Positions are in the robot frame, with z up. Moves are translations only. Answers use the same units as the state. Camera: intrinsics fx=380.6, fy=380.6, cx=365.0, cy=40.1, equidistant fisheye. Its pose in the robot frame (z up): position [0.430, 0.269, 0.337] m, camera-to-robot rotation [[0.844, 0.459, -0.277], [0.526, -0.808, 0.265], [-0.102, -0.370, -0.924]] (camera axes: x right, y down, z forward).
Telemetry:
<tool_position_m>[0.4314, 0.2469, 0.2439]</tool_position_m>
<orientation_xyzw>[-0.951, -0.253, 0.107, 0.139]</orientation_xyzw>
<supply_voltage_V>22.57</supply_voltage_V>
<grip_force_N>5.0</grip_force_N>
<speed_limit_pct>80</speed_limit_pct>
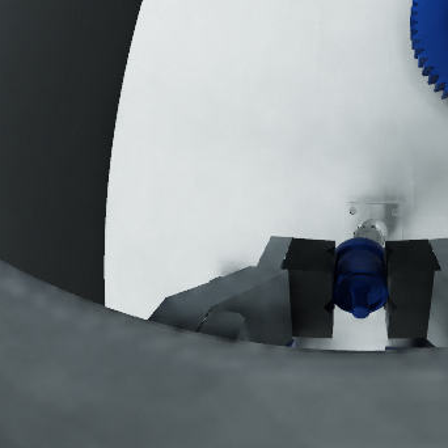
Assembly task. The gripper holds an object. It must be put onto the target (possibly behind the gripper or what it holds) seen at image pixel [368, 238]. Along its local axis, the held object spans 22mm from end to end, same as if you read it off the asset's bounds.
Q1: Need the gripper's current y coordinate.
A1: 0.2469 m
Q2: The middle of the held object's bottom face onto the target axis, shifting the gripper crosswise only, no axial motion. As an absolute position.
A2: [0.4303, 0.2519, 0.2439]
